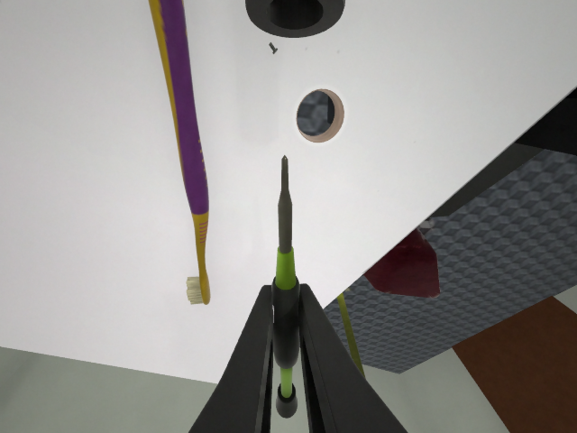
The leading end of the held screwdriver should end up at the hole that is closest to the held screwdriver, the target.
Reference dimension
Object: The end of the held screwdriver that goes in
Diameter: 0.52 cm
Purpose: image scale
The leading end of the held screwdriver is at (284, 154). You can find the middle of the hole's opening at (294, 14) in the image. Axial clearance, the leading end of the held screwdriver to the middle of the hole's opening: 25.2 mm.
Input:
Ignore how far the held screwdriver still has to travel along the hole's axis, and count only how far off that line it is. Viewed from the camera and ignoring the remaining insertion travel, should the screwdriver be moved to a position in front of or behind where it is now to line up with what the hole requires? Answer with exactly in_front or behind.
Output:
behind
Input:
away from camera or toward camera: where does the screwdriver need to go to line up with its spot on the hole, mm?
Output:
away from camera, 5 mm
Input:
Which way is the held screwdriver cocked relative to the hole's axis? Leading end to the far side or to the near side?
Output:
Near side
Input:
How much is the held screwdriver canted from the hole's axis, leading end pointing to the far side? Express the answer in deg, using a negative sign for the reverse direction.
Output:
-10
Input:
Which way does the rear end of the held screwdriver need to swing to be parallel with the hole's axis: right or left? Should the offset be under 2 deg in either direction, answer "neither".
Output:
neither
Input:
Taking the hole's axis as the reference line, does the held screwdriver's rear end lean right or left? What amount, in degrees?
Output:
0 deg
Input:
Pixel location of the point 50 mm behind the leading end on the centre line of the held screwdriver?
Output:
(285, 303)
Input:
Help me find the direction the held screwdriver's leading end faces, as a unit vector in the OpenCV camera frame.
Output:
[0.00, -0.86, -0.51]
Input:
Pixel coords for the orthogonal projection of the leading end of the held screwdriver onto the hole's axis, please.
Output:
(293, 153)
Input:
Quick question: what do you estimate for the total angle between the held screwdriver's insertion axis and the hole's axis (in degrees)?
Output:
10 deg
